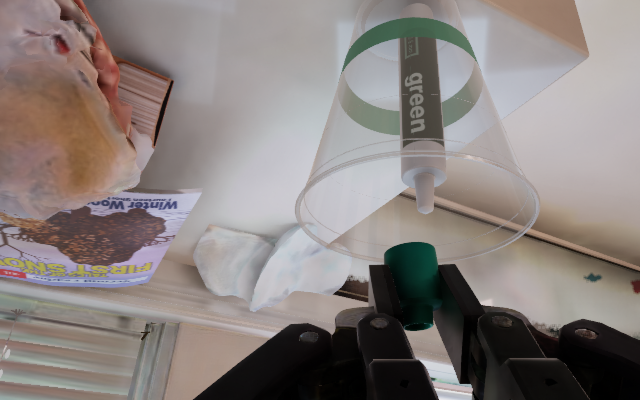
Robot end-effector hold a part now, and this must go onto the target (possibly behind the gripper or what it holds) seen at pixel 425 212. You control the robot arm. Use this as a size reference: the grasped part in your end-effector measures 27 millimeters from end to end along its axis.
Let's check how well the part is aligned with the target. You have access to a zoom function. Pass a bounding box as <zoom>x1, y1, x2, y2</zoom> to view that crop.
<zoom>310, 190, 500, 380</zoom>
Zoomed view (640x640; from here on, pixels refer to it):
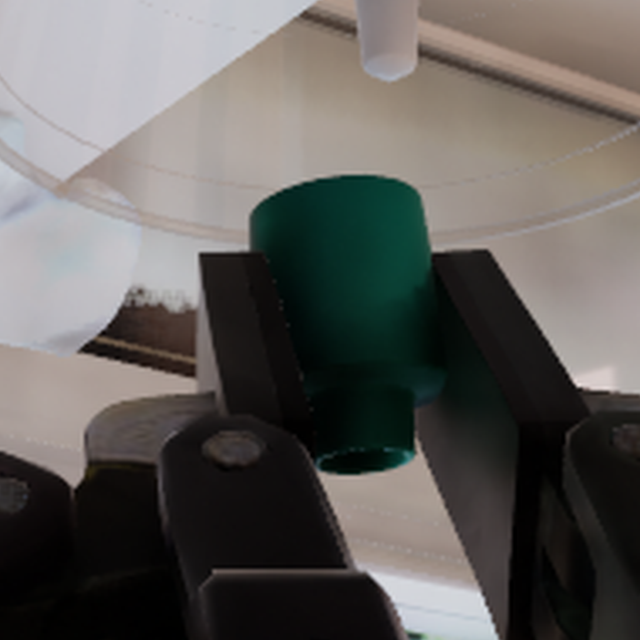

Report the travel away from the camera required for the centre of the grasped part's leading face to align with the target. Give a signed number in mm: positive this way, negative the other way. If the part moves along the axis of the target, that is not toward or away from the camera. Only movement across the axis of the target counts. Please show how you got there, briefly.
Leading end at [333, 206], target at [389, 76]
Gap along the axis ≈ 17.8 mm
Pushed straight on, it lands at [329, 59]
Its miss has a component of 19.6 px closer to the camera
Scale that way ≈ 4.17 px/mm
Offset = 19.6 / 4.17 = 4.7 mm
Final answer: 4.7

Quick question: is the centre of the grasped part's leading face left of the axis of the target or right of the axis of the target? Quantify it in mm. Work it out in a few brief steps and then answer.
Leading end at [333, 206], target at [389, 76]
Gap along the axis ≈ 17.8 mm
Pushed straight on, it lands at [329, 59]
Its miss has a component of 59.6 px left
Scale that way ≈ 9.09 px/mm
Offset = 59.6 / 9.09 = 6.6 mm
Final answer: Left, 6.6 mm

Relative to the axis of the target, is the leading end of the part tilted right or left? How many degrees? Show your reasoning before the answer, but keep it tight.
Leading end at [333, 206]
20 mm back along its center line: [353, 389]
If it were straight, that would be at [338, 391]
The difference has a component of 15.6 px right
At about 10.2 px/mm, that's 15.6 / 10.2 = 1.5 mm
Its tail end leans asin(1.5 / 20) = 4° that way, so its leading end points left
Final answer: Left, 4°

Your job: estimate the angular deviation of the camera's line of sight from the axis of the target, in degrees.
62°

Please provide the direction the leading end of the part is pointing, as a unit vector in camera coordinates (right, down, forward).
[0.00, -0.86, 0.52]

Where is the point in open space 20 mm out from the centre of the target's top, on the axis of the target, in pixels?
[397, 242]

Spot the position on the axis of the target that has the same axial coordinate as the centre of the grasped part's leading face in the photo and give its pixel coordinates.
[396, 223]
